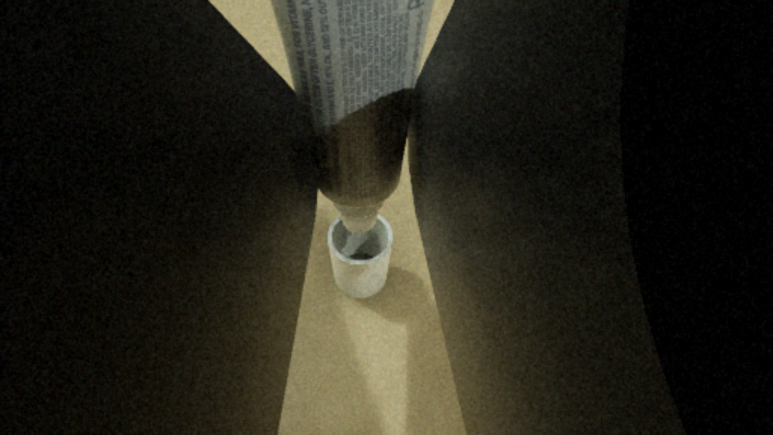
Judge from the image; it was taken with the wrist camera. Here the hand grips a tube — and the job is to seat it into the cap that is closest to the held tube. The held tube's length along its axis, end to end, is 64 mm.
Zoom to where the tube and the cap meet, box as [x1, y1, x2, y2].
[210, 50, 460, 300]
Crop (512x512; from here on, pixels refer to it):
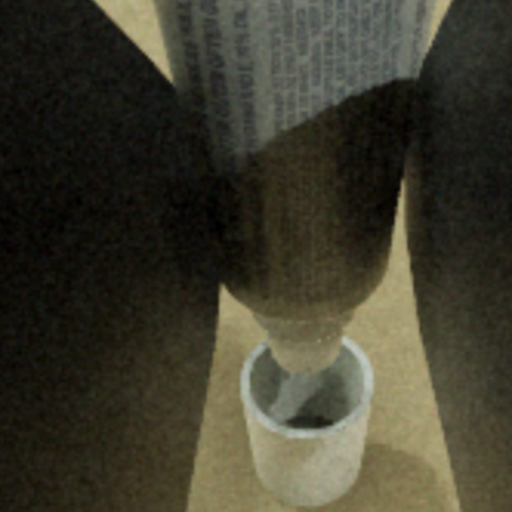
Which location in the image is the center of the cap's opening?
(307, 379)
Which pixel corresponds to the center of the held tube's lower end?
(305, 349)
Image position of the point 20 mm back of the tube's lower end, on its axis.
(303, 221)
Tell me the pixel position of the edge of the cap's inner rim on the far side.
(307, 333)
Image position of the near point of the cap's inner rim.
(307, 429)
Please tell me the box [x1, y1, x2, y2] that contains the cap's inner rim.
[250, 334, 364, 429]
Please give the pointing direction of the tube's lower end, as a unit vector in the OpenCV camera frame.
[-0.04, 0.56, 0.83]
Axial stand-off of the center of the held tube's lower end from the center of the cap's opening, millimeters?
8.5 mm
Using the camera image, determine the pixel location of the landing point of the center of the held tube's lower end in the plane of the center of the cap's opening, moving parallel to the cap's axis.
(304, 393)
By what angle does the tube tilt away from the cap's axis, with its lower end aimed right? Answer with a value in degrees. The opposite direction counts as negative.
1
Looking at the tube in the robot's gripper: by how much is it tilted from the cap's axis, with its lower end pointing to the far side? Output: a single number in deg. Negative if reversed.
1
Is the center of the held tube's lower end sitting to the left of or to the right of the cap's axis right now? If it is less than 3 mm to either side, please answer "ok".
ok
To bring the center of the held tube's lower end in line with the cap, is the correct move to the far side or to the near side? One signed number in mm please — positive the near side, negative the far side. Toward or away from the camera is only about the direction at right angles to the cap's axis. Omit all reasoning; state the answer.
-1.8
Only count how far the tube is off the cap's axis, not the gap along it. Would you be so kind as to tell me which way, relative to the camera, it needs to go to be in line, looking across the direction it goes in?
Away from the camera
